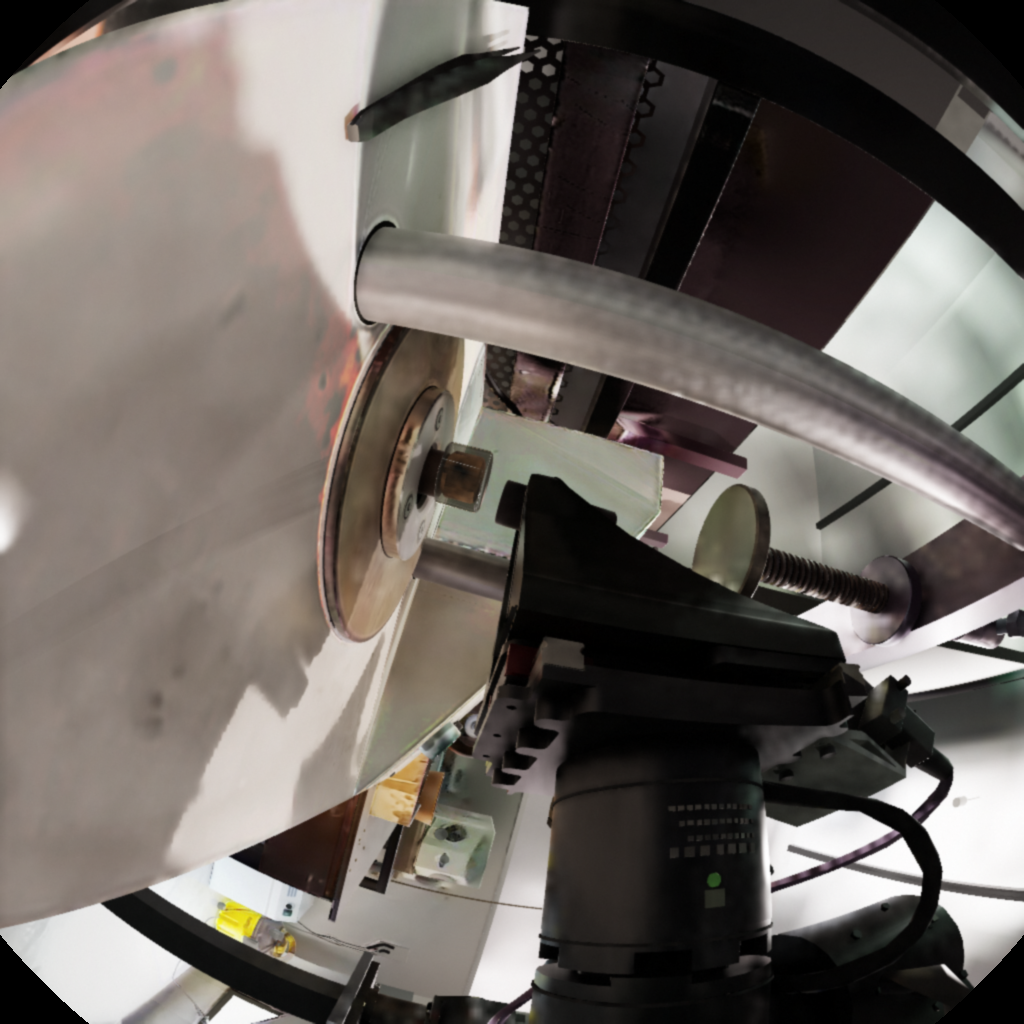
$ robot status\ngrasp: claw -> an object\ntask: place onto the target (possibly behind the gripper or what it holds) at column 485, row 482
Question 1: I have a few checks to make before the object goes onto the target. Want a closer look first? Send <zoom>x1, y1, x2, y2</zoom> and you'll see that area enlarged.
<zoom>420, 420, 580, 580</zoom>
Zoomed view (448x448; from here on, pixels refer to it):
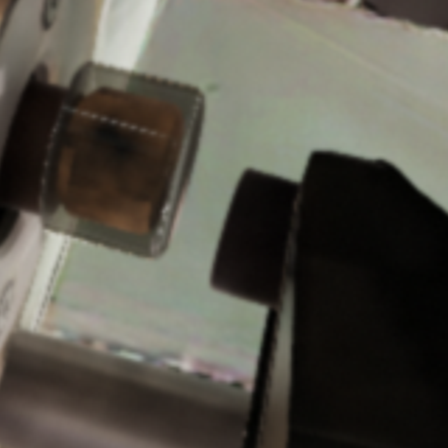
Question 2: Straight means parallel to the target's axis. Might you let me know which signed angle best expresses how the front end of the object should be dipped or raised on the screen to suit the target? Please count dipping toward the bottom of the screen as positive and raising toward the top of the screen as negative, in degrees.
+2°
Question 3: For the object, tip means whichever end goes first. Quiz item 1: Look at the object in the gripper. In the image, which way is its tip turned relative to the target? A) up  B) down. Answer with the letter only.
A
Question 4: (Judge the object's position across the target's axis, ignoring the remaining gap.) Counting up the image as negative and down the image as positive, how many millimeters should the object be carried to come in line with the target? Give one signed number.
-5 mm
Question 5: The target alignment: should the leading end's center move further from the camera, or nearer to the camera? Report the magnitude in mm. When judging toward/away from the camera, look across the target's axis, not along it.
Can't tell exactly from this view: somewhere between 16 mm nearer and 3 mm further. I'd look again from closer, or from another side.
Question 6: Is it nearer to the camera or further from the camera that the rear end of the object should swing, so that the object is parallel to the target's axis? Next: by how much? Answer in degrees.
1° further
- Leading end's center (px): [226, 228]
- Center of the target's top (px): [184, 176]
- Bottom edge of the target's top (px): [162, 261]
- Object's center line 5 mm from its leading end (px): [260, 238]
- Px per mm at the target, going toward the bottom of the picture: 7.3
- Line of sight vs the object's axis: 86°
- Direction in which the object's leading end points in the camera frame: [-0.96, -0.29, 0.04]
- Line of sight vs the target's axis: 85°
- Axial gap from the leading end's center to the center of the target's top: 7 mm
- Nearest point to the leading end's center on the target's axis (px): [235, 189]
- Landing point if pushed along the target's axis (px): [176, 214]
